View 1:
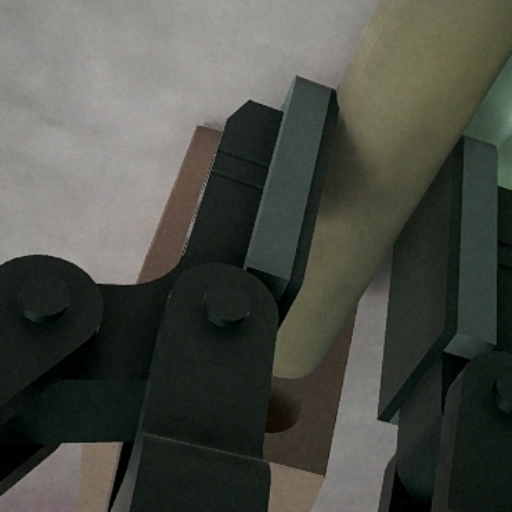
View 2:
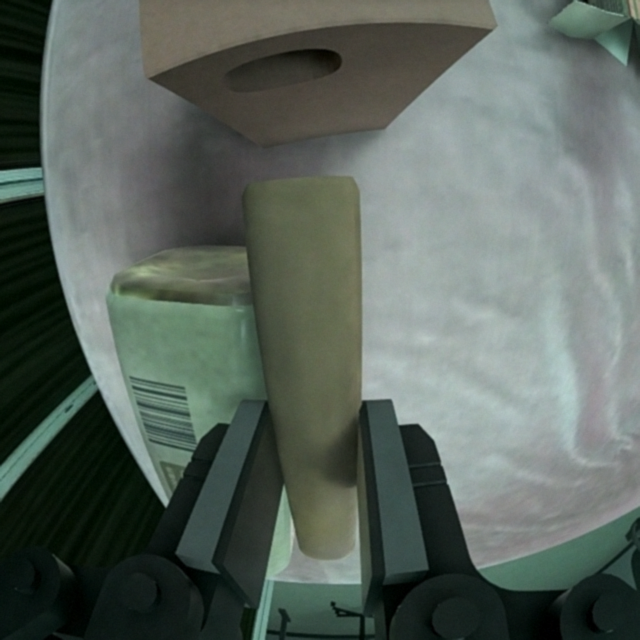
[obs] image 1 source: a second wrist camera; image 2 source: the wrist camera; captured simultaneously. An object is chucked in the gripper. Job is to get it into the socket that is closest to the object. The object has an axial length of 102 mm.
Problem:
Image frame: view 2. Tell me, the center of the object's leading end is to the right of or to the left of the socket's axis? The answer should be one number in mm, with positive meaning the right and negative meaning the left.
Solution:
-0.5

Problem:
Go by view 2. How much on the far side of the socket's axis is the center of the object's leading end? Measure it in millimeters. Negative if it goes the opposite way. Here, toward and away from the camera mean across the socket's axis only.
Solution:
-0.2

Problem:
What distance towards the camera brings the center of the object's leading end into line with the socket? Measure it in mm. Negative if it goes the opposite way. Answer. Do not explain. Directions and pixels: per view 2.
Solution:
-0.2

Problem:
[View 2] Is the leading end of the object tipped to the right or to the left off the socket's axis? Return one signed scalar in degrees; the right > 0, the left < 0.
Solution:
7

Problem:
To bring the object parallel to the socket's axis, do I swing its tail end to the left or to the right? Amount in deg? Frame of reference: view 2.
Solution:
7° right
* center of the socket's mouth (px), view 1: (254, 398)
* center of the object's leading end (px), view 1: (272, 345)
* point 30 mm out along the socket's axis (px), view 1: (281, 305)
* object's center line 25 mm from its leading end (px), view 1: (315, 265)
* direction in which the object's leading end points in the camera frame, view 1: [-0.32, 0.60, 0.73]
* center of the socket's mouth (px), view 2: (282, 71)
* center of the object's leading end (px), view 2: (299, 180)
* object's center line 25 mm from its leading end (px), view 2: (310, 330)
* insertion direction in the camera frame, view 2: [-0.17, -0.91, -0.39]
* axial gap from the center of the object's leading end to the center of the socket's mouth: 18.4 mm
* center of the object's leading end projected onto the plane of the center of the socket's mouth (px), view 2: (279, 72)
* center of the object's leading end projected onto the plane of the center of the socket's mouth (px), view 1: (256, 399)
